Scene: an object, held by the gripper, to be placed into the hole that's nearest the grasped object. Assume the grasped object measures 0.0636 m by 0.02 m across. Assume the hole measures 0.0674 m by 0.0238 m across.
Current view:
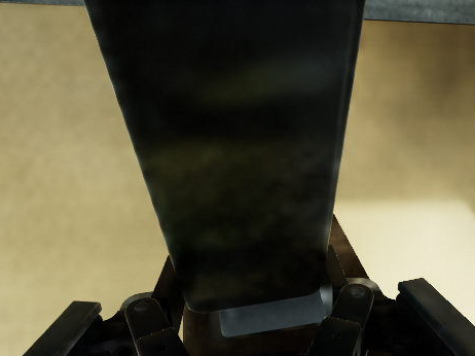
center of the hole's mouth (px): [288, 307]
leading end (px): [253, 289]
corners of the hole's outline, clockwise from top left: [217, 300], [346, 280], [362, 315], [221, 338]
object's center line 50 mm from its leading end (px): [246, 221]
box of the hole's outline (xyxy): [217, 280, 362, 338]
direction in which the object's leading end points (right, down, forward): [0.00, 0.61, 0.79]
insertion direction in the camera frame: [0.02, 0.77, 0.63]
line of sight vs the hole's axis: 42°
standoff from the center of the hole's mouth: 6.8 mm
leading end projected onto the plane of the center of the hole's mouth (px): [253, 299]

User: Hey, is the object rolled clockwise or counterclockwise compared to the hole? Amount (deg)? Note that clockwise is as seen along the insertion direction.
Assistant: clockwise, 1°

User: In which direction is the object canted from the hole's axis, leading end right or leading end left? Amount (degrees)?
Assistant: left, 1°

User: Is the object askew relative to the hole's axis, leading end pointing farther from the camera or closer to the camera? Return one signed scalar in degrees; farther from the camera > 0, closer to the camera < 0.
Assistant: 13

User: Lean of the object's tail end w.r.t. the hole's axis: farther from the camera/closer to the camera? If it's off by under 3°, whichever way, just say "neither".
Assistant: closer

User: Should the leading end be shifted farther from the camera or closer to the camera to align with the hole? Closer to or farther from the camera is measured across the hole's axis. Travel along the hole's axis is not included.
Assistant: closer

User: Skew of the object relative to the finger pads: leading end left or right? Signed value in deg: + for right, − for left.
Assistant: 0
